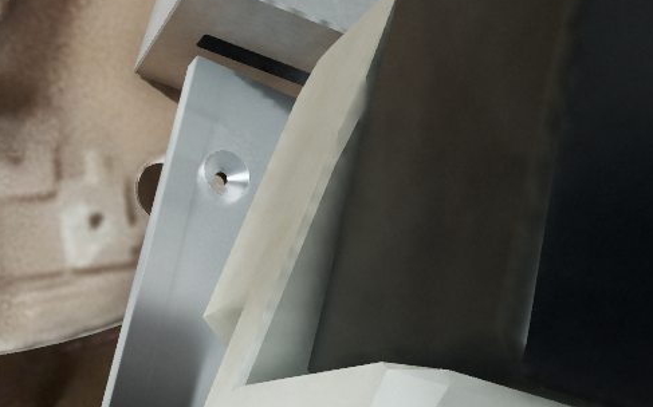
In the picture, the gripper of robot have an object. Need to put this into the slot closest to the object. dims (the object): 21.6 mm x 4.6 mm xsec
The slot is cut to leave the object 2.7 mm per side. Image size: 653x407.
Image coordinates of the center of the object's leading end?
[244, 81]

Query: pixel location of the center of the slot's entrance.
[266, 64]

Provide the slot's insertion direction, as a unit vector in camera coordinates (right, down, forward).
[0.29, -0.95, 0.06]

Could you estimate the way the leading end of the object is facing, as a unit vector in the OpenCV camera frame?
[0.19, -0.91, 0.36]

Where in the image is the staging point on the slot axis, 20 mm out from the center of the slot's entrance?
[235, 163]

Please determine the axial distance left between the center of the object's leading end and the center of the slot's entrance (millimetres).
4.5 mm

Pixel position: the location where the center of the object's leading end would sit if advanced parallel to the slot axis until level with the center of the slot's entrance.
[250, 59]

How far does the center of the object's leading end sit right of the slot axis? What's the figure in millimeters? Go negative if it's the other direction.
-3.1

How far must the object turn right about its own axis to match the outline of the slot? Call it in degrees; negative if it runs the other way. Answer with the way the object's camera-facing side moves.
-7

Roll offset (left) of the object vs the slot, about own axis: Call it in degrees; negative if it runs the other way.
-7

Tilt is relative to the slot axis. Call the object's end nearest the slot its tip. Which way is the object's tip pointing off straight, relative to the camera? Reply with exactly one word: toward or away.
away

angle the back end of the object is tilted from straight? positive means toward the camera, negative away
+18°

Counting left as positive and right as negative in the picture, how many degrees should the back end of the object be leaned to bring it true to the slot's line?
4°

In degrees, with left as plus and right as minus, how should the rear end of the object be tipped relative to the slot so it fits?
+4°

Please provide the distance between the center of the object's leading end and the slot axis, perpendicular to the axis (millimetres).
3.1 mm
